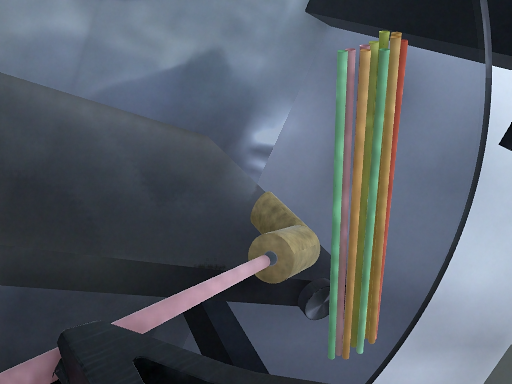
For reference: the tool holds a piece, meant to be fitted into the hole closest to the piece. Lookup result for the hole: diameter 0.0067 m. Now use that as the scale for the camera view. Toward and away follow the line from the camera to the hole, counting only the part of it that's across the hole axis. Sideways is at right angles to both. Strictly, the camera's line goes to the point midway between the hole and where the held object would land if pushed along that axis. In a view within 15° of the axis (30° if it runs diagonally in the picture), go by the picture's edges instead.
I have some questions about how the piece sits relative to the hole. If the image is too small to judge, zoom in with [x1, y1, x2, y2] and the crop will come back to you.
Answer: [230, 210, 330, 310]
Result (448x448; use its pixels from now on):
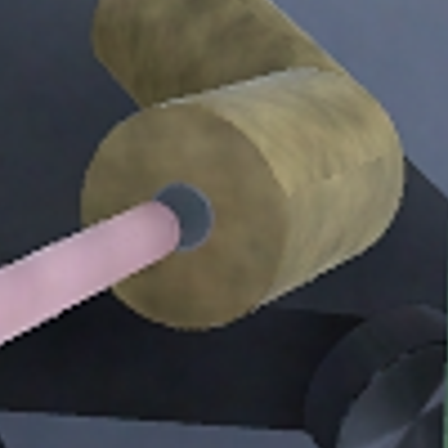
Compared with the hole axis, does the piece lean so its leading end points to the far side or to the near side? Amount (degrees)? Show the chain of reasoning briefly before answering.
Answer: Leading end at x=153, y=230
30 mm back along its center line: x=46, y=283
If it were straight, that would be at x=18, y=283
The difference has a component of 25.6 px to the near side
At about 9.31 px/mm, that's 25.6 / 9.31 = 2.7 mm
Its back end leans asin(2.7 / 30) = 5° that way, so its leading end points to the far side
Answer: Far side, 5°
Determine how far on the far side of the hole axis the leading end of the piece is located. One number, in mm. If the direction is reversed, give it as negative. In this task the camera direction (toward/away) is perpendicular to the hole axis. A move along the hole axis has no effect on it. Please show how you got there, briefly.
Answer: Leading end at x=153, y=230, hole at x=180, y=216
Gap along the axis ≈ 0.6 mm
Pushed straight in, it lands at x=156, y=229
Its miss has a component of 27.1 px to the far side
Scale that way ≈ 8.4 px/mm
Offset = 27.1 / 8.4 = 3.2 mm
Answer: 3.2
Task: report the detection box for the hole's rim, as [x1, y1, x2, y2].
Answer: [152, 185, 209, 248]
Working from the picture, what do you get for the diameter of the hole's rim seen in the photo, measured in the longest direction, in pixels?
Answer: 63 px
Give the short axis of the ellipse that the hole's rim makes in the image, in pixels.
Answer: 56 px
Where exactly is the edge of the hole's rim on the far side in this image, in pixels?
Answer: x=154, y=227
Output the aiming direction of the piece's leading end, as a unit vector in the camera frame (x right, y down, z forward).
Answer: [0.35, -0.02, 0.94]
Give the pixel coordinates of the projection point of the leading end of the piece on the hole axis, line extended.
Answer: x=178, y=217
